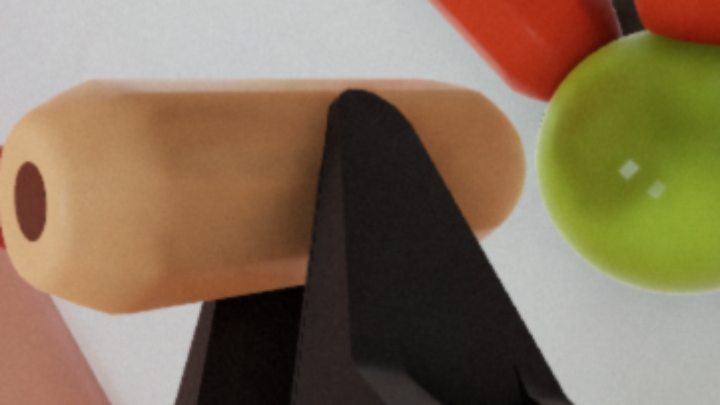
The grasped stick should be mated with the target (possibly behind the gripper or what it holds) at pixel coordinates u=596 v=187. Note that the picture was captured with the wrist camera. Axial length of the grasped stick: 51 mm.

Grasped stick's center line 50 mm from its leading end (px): (36, 201)
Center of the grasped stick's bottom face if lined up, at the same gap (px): (496, 223)
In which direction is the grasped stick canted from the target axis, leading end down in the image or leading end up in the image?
Down
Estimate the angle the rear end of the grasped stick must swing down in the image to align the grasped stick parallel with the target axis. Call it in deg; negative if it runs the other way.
+8
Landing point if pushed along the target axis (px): (581, 135)
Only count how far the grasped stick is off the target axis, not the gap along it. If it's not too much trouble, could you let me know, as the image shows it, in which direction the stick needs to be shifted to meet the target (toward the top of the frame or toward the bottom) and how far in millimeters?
Toward the bottom of the frame, 6.5 mm
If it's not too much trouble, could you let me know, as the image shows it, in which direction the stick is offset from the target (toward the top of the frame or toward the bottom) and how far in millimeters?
Toward the top of the frame, 6.5 mm
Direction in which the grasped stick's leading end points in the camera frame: [0.79, -0.04, 0.61]
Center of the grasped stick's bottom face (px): (480, 164)
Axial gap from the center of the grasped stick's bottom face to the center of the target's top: 18.5 mm
